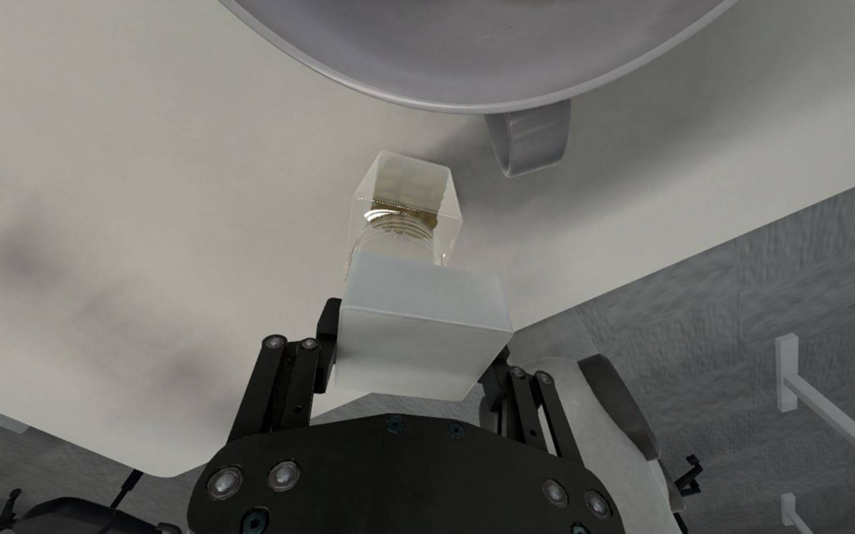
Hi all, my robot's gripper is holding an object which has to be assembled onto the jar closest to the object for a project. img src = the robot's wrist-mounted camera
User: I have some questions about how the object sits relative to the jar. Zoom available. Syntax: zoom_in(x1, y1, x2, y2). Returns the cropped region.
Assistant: zoom_in(270, 130, 510, 370)
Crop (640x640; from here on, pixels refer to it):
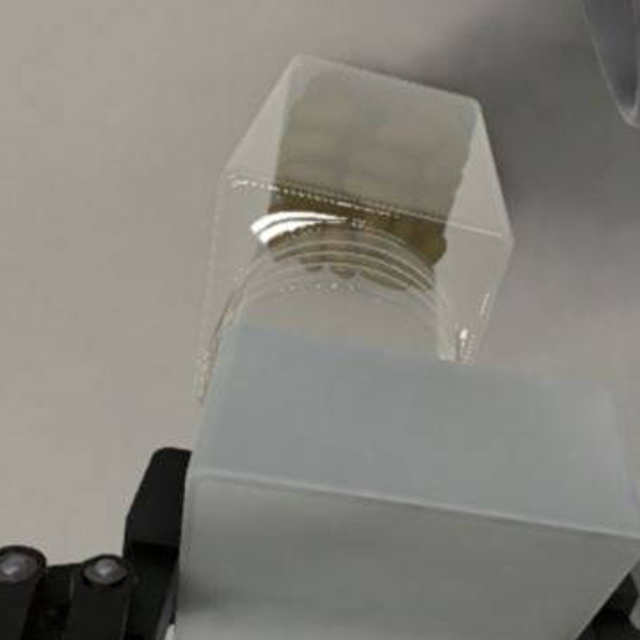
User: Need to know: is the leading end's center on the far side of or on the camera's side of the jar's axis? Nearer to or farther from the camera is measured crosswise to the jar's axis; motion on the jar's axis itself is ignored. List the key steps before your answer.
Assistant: Leading end at [387, 480], jar at [333, 395]
Gap along the axis ≈ 18.8 mm
Pushed straight on, it lands at [390, 411]
Its miss has a component of 11.1 px away from the camera
Scale that way ≈ 4.47 px/mm
Offset = 11.1 / 4.47 = 2.5 mm
=> Far side
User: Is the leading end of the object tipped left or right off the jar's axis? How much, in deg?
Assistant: 1° left
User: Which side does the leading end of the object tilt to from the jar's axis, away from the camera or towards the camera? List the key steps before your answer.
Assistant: If it were straight, the object would be seen about 41° from end-on
It's seen about 52° from end-on
Its rear end leans 52 - 41 = 11° away from the camera, so its leading end points towards the camera
=> Towards
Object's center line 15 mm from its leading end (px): [384, 559]
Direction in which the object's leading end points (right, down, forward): [0.00, -0.69, 0.72]
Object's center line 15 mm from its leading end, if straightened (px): [383, 547]
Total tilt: 11°
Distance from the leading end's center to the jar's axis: 11.0 mm
